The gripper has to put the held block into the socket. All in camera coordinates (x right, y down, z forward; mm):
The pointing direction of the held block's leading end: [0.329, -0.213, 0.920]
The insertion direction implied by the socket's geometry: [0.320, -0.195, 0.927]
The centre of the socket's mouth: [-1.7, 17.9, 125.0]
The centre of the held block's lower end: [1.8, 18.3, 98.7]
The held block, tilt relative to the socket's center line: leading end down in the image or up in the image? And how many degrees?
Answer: up, 1°
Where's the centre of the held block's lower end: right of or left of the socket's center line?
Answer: right
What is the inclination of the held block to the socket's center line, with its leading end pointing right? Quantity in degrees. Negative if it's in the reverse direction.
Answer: +1
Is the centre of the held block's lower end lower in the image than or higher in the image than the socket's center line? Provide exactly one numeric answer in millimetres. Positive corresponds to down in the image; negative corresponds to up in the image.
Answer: -5.1
